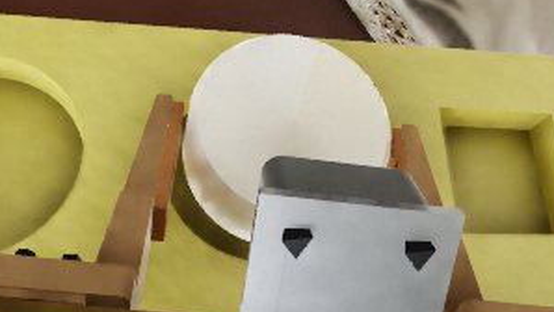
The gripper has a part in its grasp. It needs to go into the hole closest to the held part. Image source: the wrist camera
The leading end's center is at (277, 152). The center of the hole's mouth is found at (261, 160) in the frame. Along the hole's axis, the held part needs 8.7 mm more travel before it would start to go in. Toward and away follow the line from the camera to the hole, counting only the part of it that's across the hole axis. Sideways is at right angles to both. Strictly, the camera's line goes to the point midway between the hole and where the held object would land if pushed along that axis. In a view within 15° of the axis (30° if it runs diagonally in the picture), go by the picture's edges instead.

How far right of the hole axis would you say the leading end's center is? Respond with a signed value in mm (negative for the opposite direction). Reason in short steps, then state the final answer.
Leading end at (277, 152), hole at (261, 160)
Gap along the axis ≈ 8.7 mm
Pushed straight in, it lands at (270, 162)
Its miss has a component of 9.0 px right
Scale that way ≈ 3.51 px/mm
Offset = 9.0 / 3.51 = 2.6 mm
So: 2.6
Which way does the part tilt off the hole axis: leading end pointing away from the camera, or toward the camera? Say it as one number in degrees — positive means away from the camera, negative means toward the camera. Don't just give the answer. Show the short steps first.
If it were straight, the part would be seen about 24° from end-on
It's seen about 23° from end-on
Its rear end leans 24 - 23 = 1° toward the camera, so its leading end points away from the camera
So: 1
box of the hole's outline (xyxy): [161, 72, 356, 261]
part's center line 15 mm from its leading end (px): (288, 132)
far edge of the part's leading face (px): (317, 81)
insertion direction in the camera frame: [-0.21, 0.46, 0.86]
